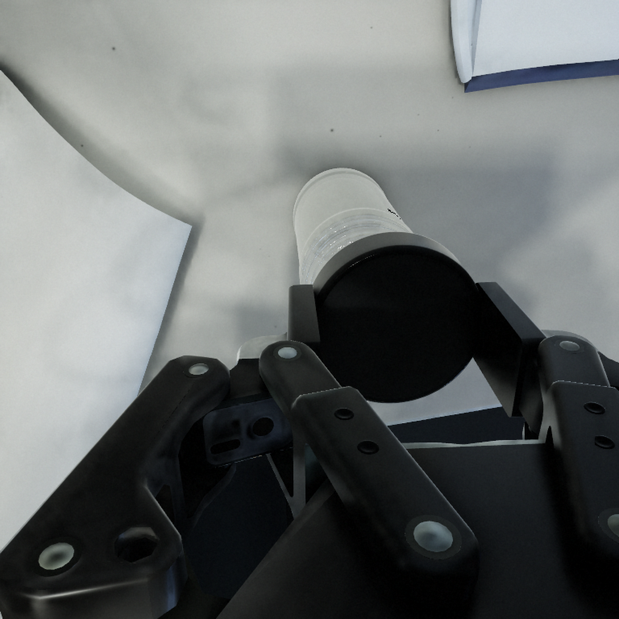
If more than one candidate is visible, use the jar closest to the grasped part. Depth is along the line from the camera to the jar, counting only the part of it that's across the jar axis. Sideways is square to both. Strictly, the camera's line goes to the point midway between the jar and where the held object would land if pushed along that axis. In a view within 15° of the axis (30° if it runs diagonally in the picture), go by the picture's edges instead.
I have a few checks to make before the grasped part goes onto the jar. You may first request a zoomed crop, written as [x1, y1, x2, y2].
[200, 100, 550, 450]
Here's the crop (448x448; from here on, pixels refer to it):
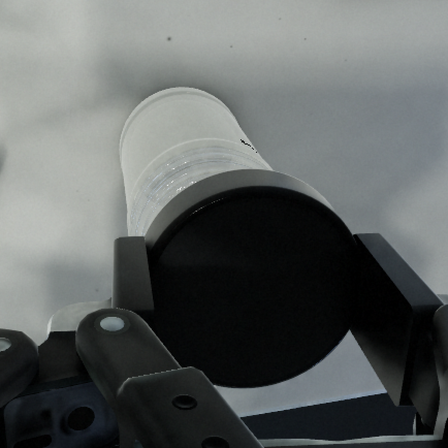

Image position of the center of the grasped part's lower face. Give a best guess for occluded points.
(242, 270)

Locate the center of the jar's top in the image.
(218, 248)

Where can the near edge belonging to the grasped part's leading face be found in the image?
(205, 177)

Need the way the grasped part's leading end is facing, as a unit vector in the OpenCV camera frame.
[-0.05, -0.42, 0.91]

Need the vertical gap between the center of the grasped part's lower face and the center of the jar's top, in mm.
28.5 mm

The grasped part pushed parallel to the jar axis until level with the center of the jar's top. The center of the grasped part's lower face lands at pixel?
(223, 225)

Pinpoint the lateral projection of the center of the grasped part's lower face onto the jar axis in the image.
(236, 296)

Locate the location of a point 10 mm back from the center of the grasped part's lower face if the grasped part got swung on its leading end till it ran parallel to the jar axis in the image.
(250, 289)

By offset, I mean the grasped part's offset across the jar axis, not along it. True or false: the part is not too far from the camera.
True

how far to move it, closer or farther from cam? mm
farther, 5.8 mm

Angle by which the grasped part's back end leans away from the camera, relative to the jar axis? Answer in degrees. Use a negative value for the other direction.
-1

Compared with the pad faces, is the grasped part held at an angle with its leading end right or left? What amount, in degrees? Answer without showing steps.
0°
